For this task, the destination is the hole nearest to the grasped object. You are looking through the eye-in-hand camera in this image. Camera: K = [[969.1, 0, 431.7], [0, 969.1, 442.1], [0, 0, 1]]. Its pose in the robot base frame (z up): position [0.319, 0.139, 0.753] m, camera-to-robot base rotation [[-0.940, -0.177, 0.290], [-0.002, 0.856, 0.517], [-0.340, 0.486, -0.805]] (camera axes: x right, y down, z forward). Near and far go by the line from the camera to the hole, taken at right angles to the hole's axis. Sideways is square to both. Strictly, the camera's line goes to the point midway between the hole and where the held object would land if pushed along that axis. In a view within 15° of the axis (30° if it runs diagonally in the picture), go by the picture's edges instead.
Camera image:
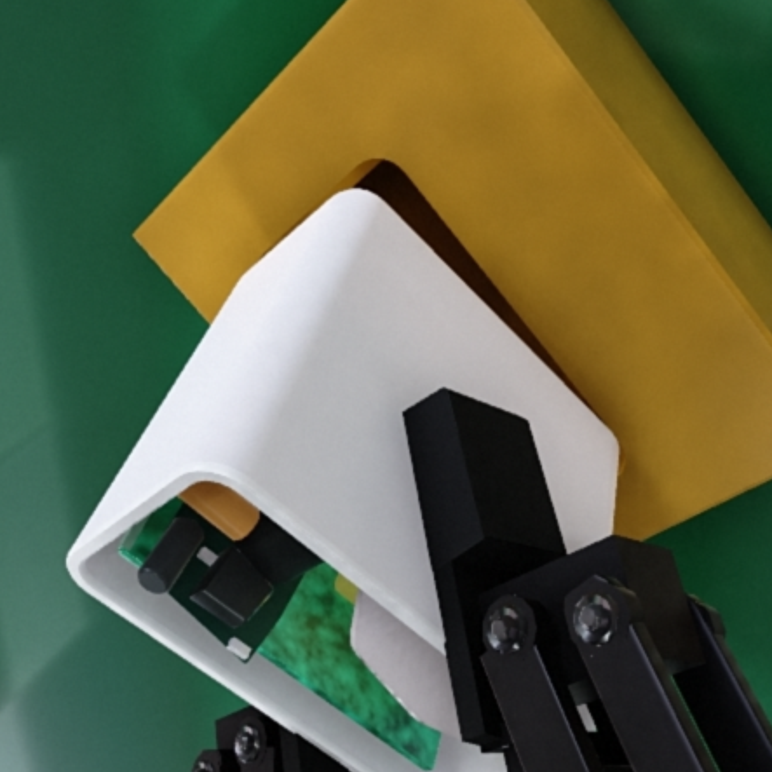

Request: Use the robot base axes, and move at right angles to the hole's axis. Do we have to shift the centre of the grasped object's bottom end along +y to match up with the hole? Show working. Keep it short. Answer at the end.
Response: Move right ≈ 0.3 mm, along [-0.83, 0.55, 0.00]
Move farther from the camera ≈ 3.9 mm, along [0.55, 0.83, 0.00]
y: 0.3 × 0.55 + 3.9 × 0.83 = 3.4 mm
=> yes
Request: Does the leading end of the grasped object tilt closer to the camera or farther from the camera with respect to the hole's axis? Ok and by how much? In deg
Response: closer, 5°
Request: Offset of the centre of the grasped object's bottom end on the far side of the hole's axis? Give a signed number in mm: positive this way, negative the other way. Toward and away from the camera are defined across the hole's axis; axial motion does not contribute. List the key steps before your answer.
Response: Leading end at (434, 368), hole at (437, 366)
Gap along the axis ≈ 7.1 mm
Pushed straight in, it lands at (449, 349)
Its miss has a component of 20.7 px closer to the camera
Scale that way ≈ 5.34 px/mm
Offset = 20.7 / 5.34 = 3.9 mm
=> -3.9
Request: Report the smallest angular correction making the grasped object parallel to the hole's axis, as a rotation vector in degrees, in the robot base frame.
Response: [11, 8, 0]
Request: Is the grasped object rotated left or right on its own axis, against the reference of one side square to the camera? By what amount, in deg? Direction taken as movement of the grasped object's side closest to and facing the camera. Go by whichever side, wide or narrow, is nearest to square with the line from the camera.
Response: right, 32°
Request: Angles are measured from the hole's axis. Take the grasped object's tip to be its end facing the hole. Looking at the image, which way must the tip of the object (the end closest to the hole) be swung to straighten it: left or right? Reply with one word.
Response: right
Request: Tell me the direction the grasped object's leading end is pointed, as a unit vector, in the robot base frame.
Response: [0.14, -0.20, -0.97]
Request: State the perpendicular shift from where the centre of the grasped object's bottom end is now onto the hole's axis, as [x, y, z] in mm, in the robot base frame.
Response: [1.9, 3.4, 0.0]
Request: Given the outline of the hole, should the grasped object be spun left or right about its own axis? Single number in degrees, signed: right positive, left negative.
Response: -1
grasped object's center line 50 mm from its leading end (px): (349, 632)
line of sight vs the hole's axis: 33°
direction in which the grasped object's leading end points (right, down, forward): [0.20, -0.66, 0.72]
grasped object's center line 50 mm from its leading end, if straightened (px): (281, 559)
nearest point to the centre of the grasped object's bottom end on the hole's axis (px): (422, 385)
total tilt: 14°
